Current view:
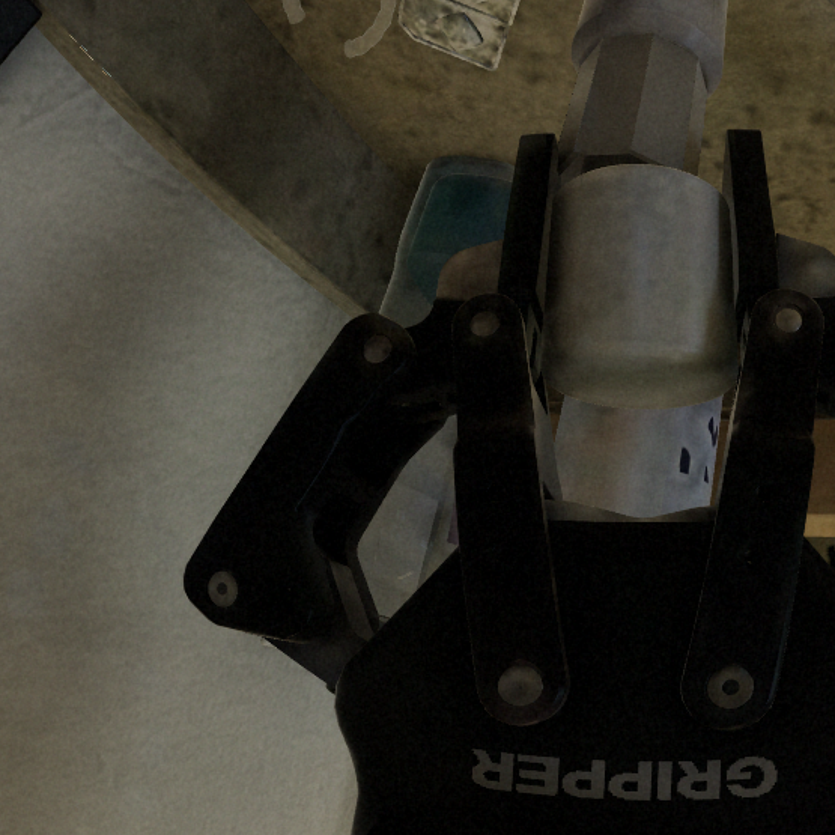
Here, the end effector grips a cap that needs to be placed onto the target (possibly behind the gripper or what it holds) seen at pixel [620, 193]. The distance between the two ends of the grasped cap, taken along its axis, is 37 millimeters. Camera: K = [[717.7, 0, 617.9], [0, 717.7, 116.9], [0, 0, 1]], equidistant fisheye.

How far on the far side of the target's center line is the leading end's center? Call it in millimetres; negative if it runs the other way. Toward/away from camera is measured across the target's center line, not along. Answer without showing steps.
-2.4

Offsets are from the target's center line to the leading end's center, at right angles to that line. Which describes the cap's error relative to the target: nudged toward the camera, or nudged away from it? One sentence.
It's nudged toward the camera.

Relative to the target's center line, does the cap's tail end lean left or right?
Right

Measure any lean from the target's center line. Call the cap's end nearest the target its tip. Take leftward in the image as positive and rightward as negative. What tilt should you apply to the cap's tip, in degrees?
-7°
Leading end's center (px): (640, 209)
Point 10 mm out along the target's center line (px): (612, 234)
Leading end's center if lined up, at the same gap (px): (616, 211)
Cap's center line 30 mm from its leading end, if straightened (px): (614, 348)
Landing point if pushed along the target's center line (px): (643, 190)
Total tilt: 7 deg
